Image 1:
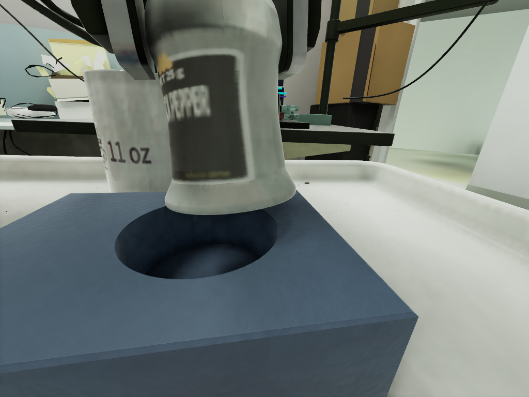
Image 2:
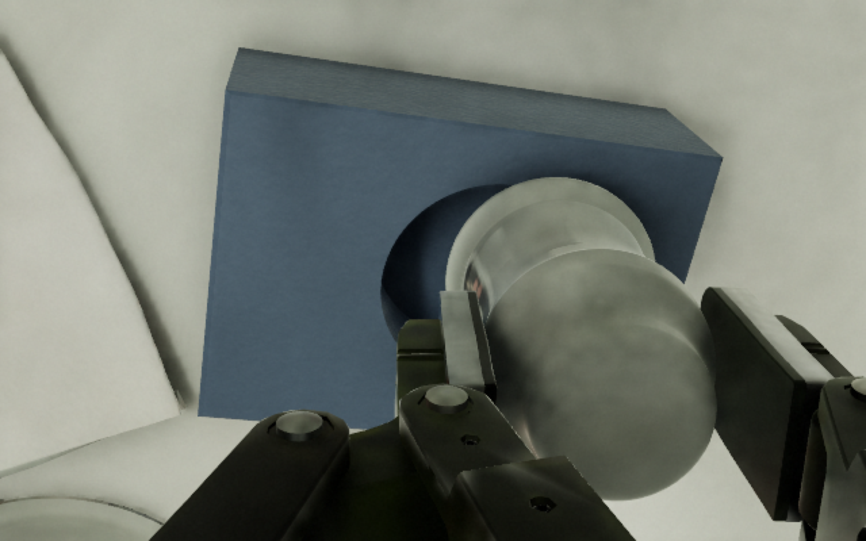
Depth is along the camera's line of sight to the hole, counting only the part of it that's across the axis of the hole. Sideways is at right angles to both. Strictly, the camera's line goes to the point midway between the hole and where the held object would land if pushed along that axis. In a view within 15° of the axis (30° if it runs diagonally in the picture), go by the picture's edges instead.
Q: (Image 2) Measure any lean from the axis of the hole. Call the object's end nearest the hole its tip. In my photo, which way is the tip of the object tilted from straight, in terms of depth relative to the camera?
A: Away from the camera
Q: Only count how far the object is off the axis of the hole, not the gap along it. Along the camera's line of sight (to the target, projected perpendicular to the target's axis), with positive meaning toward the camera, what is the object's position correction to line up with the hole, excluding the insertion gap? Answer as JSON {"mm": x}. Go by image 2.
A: {"mm": -0.9}
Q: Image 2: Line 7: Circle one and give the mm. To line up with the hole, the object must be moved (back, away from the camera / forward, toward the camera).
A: Back, away from the camera, 0.9 mm
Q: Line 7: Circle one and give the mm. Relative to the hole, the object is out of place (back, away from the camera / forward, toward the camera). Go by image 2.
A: Forward, toward the camera, 0.9 mm
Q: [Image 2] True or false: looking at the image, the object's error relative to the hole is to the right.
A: True
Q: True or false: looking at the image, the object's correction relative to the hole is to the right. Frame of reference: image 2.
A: False
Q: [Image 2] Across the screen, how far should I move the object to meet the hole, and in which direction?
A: 12.4 mm to the left
